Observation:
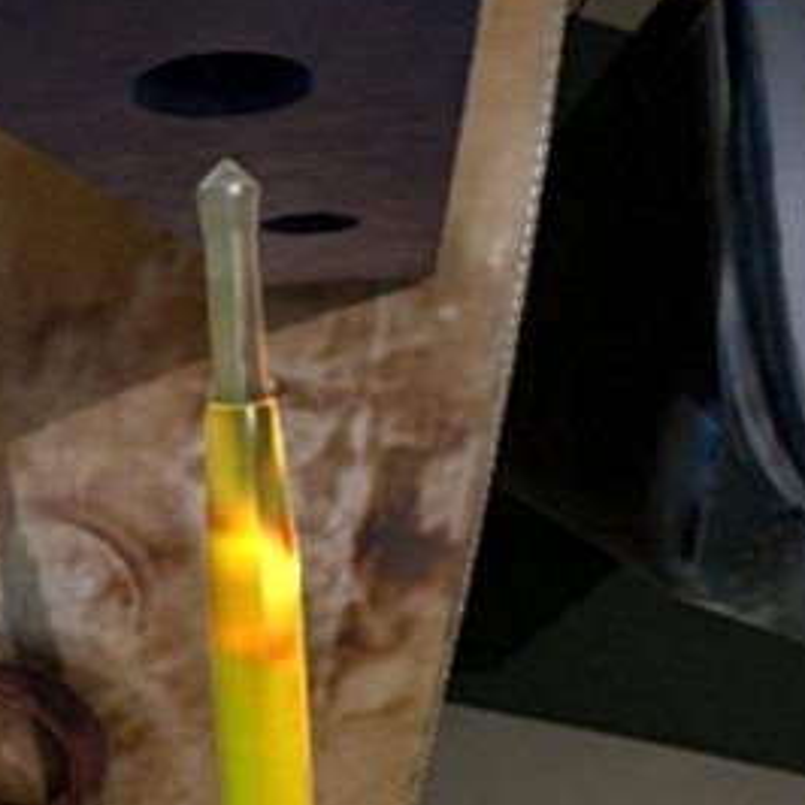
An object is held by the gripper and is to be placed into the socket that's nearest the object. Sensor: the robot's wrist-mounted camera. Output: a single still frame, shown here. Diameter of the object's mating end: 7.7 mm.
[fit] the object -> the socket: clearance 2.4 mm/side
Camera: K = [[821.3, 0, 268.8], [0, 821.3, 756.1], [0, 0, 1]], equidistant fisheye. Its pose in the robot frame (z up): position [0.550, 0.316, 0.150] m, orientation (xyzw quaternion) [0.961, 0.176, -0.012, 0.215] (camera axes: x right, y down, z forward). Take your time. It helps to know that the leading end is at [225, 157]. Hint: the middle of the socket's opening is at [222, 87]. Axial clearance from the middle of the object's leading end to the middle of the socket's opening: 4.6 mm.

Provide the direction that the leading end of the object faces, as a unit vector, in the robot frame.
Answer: [-0.36, 0.92, 0.16]

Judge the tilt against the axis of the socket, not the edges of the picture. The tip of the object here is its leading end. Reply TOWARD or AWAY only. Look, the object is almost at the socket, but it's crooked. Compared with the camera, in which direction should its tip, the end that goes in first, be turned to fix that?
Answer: AWAY

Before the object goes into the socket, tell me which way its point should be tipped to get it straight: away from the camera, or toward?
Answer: Away

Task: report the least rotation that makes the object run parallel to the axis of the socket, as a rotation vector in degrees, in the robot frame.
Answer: [-8, -4, 1]

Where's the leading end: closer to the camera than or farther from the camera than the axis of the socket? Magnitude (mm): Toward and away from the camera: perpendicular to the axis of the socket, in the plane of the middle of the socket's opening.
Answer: 2.8 mm farther

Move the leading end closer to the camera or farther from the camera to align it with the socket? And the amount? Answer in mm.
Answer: 2.8 mm closer

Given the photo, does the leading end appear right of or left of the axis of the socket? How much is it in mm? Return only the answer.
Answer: 0.1 mm left

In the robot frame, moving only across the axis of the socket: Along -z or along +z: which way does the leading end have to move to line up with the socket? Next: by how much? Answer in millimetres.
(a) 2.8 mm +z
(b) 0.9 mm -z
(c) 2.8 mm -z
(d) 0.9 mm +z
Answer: a

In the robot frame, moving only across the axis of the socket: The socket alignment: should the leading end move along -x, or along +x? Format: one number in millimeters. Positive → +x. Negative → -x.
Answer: 0.4

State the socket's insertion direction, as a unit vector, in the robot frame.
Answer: [-0.39, 0.92, 0.00]

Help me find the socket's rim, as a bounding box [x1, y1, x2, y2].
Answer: [128, 51, 317, 118]

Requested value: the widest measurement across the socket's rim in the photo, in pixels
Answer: 189

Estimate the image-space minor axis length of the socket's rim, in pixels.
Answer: 66

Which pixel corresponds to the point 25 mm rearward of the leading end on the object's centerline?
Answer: [246, 486]

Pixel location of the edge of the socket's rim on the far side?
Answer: [224, 117]

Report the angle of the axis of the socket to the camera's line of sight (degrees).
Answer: 67.1

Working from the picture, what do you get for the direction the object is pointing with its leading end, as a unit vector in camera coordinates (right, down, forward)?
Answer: [-0.05, -0.84, -0.55]

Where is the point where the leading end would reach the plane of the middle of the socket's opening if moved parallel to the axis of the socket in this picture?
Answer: [222, 101]
